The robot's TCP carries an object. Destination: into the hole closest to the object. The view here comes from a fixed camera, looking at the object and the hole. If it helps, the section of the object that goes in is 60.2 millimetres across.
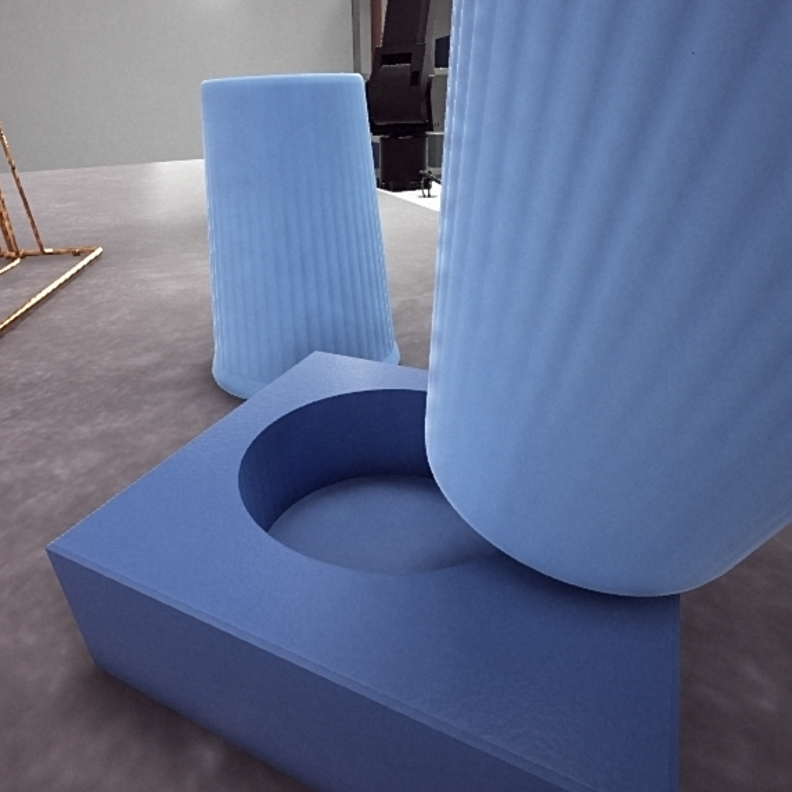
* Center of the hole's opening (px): [391, 458]
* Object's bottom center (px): [574, 462]
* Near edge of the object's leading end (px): [583, 593]
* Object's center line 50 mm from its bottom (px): [715, 173]
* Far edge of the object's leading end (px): [569, 376]
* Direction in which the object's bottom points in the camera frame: [-0.07, 0.75, 0.65]
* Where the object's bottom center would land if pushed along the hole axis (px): [569, 491]
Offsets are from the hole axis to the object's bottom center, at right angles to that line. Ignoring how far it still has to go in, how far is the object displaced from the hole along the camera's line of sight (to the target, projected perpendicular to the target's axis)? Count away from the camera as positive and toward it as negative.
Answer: -4.3 mm
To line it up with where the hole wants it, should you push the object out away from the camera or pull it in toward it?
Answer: Push out
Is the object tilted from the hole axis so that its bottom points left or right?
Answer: Left
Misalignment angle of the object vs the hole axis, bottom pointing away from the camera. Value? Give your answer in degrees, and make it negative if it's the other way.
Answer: +9.2
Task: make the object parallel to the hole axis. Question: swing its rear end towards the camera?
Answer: No
